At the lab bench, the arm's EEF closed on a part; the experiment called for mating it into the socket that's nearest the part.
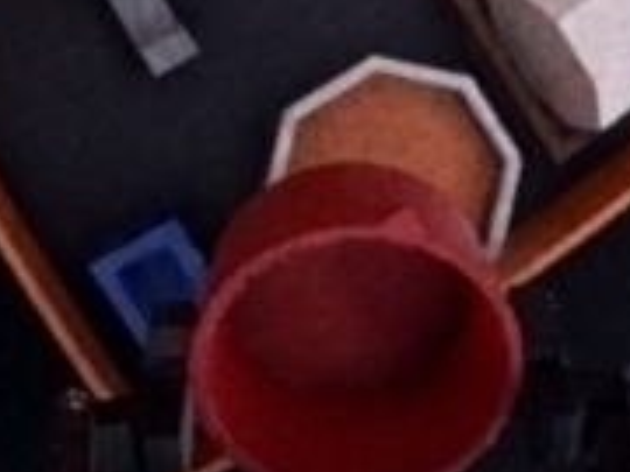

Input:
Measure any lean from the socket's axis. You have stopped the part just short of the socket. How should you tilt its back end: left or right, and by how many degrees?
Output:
Right, 9°

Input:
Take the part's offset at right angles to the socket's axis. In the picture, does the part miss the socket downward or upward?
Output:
It misses downward in the picture.

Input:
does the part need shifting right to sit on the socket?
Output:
yes

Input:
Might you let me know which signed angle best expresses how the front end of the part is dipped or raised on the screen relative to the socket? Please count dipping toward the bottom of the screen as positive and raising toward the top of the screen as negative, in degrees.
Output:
-10°
